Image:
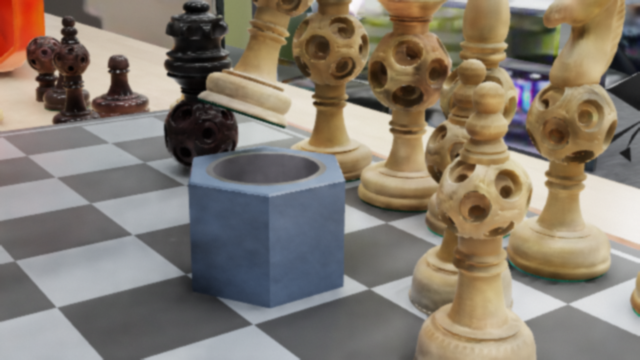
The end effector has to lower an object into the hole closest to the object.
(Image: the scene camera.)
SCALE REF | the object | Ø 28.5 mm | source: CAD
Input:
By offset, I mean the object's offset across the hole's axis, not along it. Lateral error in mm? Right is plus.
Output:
-7 mm
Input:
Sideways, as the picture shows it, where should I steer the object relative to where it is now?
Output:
Further right
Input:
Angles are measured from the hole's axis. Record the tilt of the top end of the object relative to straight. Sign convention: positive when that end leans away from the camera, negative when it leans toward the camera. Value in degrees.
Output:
13°
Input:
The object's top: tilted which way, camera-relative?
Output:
Away from the camera.
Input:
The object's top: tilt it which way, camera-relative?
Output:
Toward the camera.
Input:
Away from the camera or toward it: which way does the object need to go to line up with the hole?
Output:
toward
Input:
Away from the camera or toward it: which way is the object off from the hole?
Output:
away
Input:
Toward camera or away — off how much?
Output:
16 mm away from the camera.
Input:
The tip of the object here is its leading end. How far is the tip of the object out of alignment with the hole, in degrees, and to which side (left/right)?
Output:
19 degrees, left
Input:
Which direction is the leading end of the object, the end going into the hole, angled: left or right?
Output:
left
